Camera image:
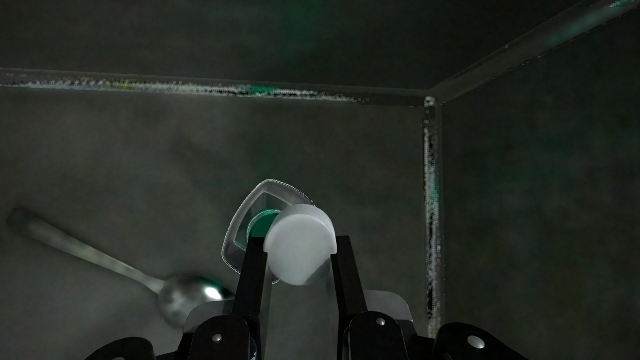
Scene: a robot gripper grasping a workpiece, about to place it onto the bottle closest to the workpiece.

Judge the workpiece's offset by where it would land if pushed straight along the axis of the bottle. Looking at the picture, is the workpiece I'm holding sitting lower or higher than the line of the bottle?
higher

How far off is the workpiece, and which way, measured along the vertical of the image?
2.1 mm toward the top

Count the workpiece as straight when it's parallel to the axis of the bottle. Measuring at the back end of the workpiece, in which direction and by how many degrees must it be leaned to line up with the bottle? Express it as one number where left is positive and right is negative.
-11.5°

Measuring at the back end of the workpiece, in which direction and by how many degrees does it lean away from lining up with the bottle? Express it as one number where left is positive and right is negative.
+11.5°

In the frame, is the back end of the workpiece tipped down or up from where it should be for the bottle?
down

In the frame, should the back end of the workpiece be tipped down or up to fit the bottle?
up

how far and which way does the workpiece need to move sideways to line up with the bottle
9.0 mm left

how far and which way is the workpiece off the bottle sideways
9.0 mm right
